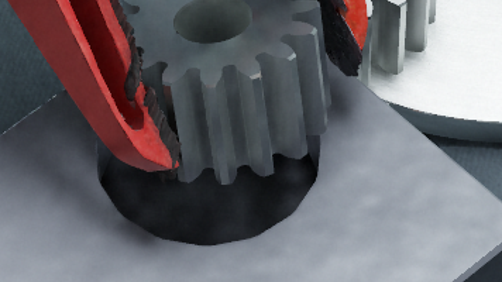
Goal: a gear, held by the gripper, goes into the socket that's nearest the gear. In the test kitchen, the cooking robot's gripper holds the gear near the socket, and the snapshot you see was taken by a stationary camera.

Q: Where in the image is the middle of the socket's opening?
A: [207, 150]

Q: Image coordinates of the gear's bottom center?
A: [227, 118]

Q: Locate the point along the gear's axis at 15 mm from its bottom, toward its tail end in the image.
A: [218, 60]

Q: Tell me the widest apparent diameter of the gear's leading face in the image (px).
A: 207

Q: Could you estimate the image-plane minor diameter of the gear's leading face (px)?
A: 129

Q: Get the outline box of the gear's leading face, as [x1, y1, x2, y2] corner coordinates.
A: [124, 54, 330, 186]

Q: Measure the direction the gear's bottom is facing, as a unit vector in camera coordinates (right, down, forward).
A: [0.16, 0.77, 0.62]

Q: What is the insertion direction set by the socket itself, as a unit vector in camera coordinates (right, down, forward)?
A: [0.08, 0.58, 0.81]

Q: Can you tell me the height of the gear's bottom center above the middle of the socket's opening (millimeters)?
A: 8

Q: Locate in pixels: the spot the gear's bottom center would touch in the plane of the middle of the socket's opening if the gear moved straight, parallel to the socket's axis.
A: [228, 141]

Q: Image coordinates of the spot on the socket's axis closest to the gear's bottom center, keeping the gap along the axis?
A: [206, 127]

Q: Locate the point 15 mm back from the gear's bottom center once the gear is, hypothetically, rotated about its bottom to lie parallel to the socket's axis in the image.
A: [225, 74]

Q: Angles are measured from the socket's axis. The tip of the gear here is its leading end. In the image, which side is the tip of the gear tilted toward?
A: Right

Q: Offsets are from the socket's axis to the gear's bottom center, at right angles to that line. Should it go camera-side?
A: Yes.

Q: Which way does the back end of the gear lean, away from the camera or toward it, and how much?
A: Away from the camera, 16 degrees.

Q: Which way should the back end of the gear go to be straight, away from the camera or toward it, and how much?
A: Toward the camera, 16 degrees.
